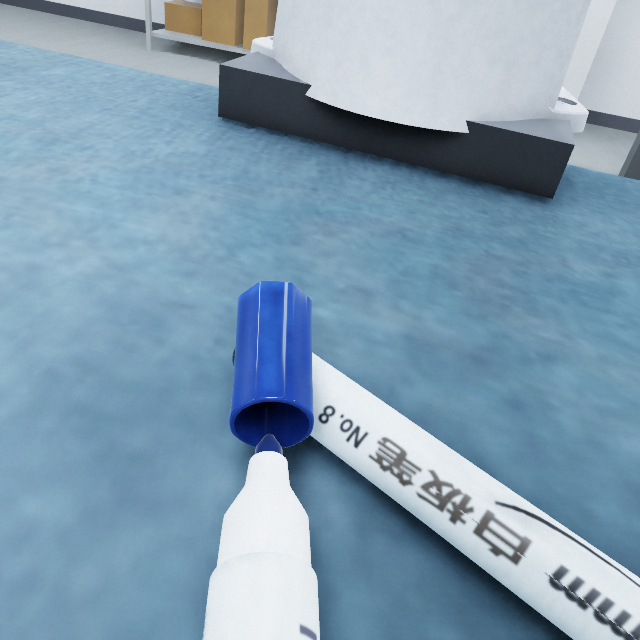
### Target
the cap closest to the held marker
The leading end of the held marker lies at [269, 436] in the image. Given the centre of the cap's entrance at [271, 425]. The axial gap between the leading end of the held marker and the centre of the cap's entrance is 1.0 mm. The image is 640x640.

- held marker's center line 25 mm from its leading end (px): [264, 573]
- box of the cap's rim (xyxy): [234, 401, 309, 446]
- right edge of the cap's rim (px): [309, 425]
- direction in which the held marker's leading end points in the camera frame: [-0.05, -0.58, 0.81]
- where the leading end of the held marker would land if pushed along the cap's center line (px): [269, 432]
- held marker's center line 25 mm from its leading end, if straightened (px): [265, 584]

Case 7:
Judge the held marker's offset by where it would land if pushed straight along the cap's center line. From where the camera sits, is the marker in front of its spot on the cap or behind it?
behind

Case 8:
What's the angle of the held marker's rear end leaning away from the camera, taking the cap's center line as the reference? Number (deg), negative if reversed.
-7

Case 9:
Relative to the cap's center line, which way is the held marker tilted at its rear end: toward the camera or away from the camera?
toward
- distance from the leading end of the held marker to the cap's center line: 2.0 mm
